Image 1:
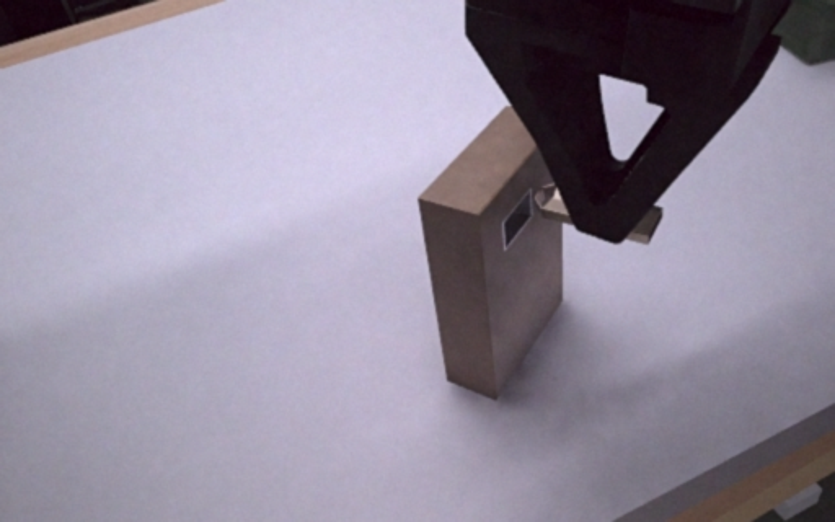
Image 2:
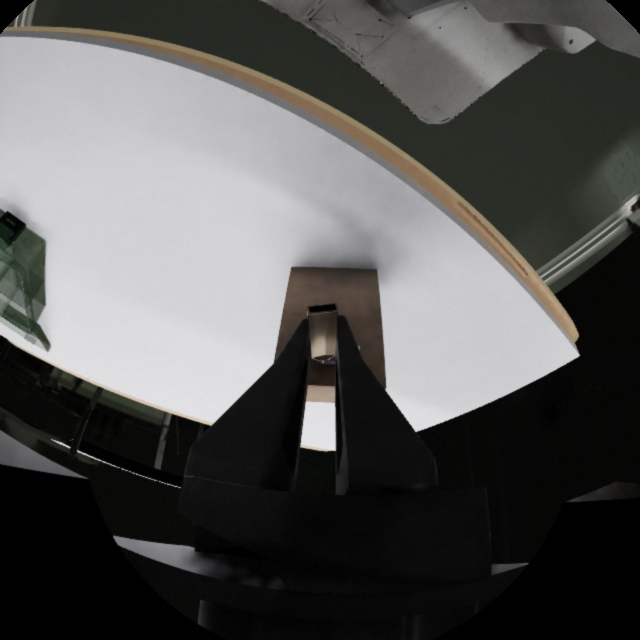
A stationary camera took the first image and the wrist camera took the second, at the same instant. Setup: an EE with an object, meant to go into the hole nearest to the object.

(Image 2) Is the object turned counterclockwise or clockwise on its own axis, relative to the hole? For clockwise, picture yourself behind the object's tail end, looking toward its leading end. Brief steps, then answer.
Across its leading end, its midline runs from (315, 358) to (330, 356)
Matched to the hole, that would run from (315, 356) to (330, 357)
So it's rolled about 11° counterclockwise
Answer: counterclockwise
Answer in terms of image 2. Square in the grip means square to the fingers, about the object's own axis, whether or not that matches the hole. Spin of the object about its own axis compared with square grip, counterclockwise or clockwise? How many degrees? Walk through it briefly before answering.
Across its leading end, its midline runs from (315, 358) to (330, 356)
Square in the fingers, that would run from (315, 356) to (330, 357)
So it's rolled about 10° counterclockwise
Answer: counterclockwise, 10°
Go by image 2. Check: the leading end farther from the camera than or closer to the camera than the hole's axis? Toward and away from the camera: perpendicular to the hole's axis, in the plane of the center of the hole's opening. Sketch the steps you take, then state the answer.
Image 2: leading end at (323, 357), hole at (340, 354)
Image 1: leading end at (538, 197), hole at (517, 219)
Let g be the gap along the axis, d the offset away from image 2's camera, and s the offset to the right in image 2
s ≈ -8.4 mm
In image 2 it looks -1.8 mm out along the axis: 0.52 g + 0.85 d + 0.05 s = -1.8
In image 1 it looks 4.2 mm out along the axis: 0.93 g + 0.26 d - 0.28 s = 4.2
Solving: g = 2.9 mm, d = -3.4 mm
Answer: closer
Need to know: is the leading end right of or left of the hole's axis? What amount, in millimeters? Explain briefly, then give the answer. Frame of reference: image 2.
Leading end at (323, 357), hole at (340, 354)
Gap along the axis ≈ 3.0 mm
Pushed straight in, it lands at (323, 360)
Its miss has a component of 16.9 px left
Scale that way ≈ 2.0 px/mm
Offset = 16.9 / 2.0 = 8.4 mm
Answer: left, 8.4 mm
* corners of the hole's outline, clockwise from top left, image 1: (530, 190), (531, 216), (505, 248), (503, 222)
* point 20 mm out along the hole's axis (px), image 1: (577, 235)
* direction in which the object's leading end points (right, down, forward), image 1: [-0.83, -0.27, 0.49]
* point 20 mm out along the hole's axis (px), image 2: (341, 331)
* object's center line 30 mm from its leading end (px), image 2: (322, 319)
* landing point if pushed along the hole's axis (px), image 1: (529, 195)
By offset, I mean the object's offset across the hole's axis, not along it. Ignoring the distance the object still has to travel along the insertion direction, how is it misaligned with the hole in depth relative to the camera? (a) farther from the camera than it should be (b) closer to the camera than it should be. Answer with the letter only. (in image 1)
a
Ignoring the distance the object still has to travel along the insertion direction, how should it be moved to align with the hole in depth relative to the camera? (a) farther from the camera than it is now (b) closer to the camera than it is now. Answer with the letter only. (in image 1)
b
